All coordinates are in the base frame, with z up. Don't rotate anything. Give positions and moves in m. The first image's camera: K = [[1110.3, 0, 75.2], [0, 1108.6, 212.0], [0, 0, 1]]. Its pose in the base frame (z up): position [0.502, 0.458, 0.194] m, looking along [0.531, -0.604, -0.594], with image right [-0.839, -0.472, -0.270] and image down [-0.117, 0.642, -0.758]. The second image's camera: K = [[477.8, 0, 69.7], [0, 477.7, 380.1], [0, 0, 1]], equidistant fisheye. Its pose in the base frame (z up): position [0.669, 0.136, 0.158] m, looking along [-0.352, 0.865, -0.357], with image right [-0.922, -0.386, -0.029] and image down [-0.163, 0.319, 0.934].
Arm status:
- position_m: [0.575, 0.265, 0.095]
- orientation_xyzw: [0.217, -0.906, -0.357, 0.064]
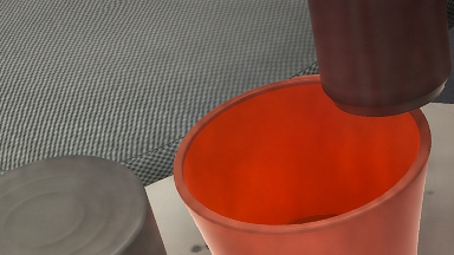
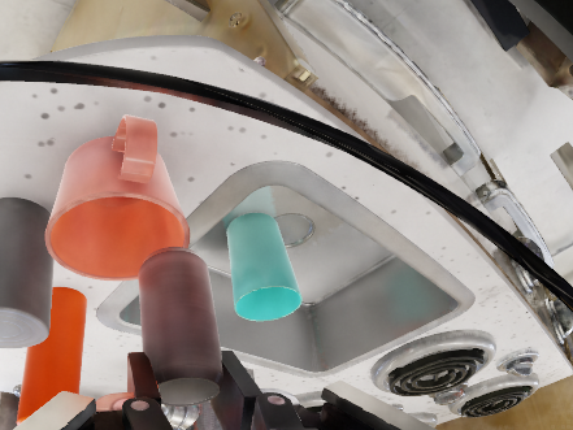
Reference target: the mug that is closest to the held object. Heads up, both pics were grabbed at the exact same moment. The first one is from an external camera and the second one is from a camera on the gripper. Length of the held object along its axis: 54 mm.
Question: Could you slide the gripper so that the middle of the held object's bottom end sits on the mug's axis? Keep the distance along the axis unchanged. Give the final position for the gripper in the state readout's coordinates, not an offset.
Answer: [0.594, 0.274, 0.095]
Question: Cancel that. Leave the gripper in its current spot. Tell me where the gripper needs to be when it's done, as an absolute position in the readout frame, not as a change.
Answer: [0.575, 0.265, 0.095]
